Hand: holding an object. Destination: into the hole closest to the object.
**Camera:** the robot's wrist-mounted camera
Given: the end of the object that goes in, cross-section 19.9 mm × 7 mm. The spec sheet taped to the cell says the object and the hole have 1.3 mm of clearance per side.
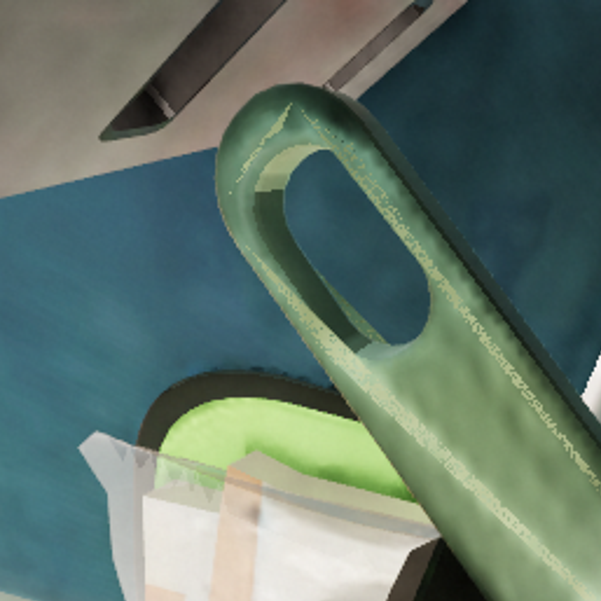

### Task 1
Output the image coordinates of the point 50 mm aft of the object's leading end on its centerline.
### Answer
(531, 513)
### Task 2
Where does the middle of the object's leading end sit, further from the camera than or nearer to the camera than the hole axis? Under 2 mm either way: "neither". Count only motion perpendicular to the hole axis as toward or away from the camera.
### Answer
neither
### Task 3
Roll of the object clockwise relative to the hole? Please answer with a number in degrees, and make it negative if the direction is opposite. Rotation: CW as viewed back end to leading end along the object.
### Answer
0
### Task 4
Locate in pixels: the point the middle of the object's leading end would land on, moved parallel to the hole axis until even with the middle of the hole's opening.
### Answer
(211, 48)
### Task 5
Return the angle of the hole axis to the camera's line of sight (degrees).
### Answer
73°
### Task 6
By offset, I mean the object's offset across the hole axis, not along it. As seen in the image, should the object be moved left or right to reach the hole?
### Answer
Left
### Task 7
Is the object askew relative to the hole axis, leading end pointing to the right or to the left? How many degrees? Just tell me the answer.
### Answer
Right, 3°
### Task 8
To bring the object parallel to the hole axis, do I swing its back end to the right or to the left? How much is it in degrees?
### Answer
Right, 3°
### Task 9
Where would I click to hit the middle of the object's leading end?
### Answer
(256, 108)
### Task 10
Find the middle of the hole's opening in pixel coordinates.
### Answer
(206, 54)
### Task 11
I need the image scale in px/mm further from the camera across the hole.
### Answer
4.0
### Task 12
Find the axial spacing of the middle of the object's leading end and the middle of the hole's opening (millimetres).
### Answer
6 mm
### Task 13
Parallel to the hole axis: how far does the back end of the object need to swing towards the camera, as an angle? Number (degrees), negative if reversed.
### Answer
-10
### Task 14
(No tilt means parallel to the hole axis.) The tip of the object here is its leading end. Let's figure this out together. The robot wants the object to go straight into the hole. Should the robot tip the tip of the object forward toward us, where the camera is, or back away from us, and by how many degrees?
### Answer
Forward toward us, 10 degrees.
